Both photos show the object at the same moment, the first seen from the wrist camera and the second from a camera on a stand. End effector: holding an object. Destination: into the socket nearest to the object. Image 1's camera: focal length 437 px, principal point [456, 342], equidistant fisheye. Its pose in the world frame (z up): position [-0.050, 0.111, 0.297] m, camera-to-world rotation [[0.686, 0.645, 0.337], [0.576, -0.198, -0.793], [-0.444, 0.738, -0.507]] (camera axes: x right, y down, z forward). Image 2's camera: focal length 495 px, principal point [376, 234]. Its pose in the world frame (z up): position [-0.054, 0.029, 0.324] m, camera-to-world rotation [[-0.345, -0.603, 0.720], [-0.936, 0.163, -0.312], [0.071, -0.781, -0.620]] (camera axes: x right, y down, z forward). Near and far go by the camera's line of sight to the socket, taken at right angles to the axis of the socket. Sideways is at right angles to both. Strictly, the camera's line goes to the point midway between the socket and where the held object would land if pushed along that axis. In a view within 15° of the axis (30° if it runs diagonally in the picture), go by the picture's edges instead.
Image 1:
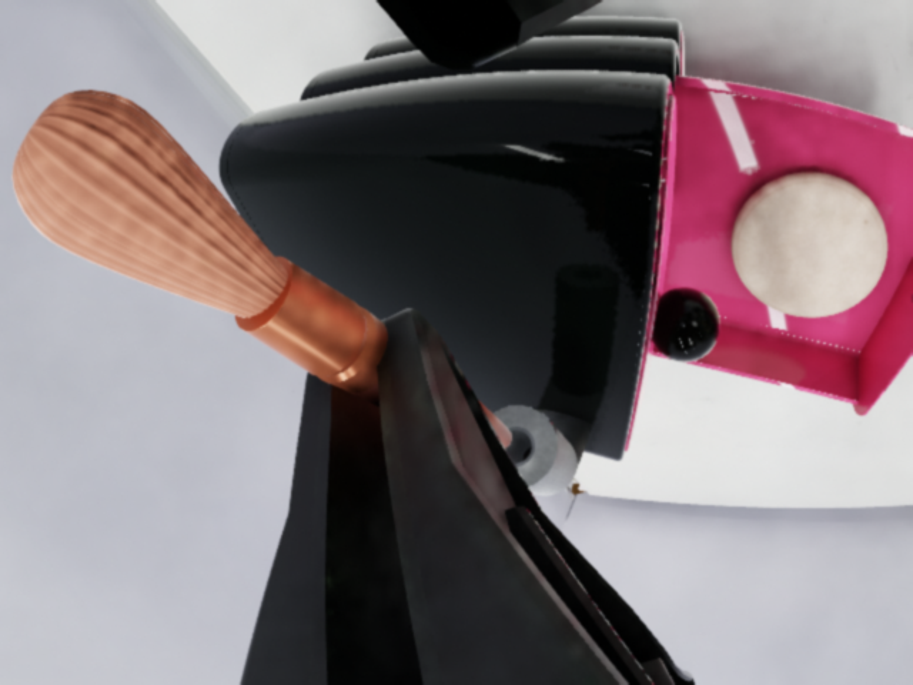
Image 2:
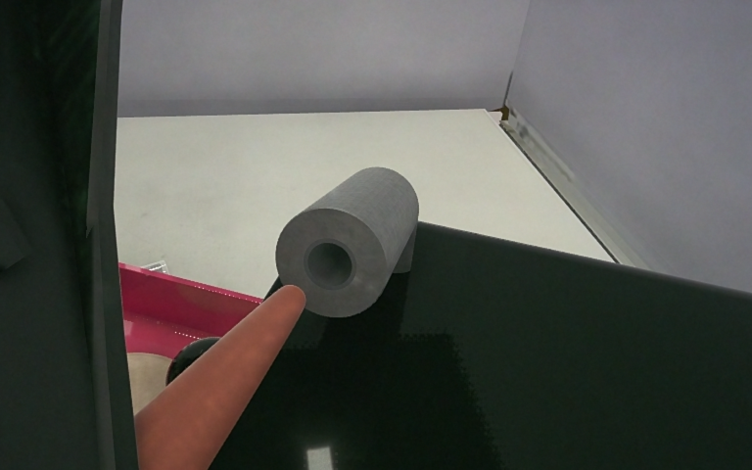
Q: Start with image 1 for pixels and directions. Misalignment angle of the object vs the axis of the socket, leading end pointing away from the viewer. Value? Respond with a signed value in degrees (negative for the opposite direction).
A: -1
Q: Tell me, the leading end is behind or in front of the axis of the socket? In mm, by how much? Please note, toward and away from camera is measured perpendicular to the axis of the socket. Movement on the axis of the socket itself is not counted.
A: in front, 2 mm
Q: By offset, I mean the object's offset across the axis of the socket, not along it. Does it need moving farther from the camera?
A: Yes.
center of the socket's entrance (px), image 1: [515, 446]
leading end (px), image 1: [502, 438]
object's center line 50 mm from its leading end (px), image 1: [426, 394]
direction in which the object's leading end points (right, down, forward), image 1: [0.38, 0.37, 0.85]
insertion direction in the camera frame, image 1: [0.37, 0.36, 0.86]
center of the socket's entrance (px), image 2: [329, 264]
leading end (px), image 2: [293, 296]
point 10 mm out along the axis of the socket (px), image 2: [316, 280]
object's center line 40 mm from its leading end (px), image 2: [188, 420]
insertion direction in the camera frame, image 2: [0.21, -0.30, 0.93]
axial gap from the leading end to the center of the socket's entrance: 20 mm
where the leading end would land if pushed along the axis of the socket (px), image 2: [323, 262]
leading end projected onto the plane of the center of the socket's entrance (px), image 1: [519, 448]
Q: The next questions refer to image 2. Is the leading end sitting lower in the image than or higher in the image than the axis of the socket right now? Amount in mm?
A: 0 mm
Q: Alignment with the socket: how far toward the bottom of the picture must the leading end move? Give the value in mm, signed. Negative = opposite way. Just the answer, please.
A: 0
